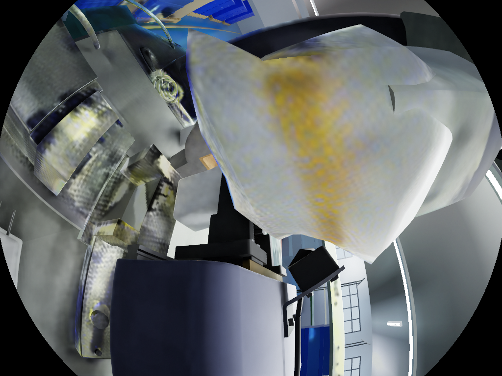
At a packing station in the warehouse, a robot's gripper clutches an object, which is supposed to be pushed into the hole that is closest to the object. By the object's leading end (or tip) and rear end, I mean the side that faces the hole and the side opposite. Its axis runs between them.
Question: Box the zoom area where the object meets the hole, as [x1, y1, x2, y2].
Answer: [110, 80, 270, 240]
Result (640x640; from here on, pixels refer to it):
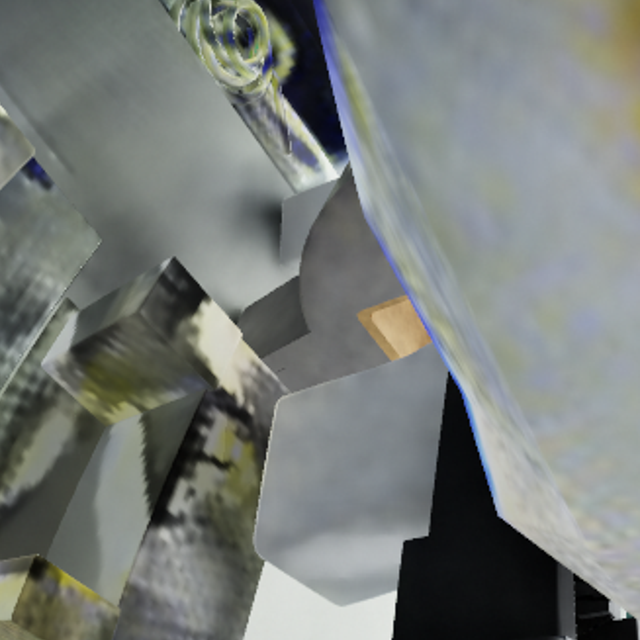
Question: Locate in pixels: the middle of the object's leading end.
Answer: x=427, y=391
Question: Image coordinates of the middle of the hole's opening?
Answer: x=501, y=325
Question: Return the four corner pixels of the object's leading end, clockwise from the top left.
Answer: x=276, y=393, x=530, y=298, x=581, y=391, x=350, y=464
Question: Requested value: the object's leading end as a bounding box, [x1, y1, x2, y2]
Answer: [276, 298, 581, 464]
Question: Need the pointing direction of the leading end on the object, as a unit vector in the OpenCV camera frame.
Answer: [-0.10, -0.79, 0.60]
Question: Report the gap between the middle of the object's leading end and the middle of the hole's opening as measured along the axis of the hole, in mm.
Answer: 30.6 mm
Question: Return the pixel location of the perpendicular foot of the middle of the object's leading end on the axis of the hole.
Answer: x=486, y=415
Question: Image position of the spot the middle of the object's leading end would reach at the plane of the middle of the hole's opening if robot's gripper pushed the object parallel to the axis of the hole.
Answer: x=449, y=303
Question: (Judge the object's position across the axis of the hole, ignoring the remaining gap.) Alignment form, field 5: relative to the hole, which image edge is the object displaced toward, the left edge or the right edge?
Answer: Left edge
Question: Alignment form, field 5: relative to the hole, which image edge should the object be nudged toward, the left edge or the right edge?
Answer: Right edge
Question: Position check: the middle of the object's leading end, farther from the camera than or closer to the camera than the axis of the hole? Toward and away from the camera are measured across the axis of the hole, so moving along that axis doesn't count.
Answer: closer
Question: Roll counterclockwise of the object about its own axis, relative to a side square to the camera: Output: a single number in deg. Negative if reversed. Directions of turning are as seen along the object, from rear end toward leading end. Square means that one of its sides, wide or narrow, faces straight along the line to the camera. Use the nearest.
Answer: 29
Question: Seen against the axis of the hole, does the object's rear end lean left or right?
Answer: right
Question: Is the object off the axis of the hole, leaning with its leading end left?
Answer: yes
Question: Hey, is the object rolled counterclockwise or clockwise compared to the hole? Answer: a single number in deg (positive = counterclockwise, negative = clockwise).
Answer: -3
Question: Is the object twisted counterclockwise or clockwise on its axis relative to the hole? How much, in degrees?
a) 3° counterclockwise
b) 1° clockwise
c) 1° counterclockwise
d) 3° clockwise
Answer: d
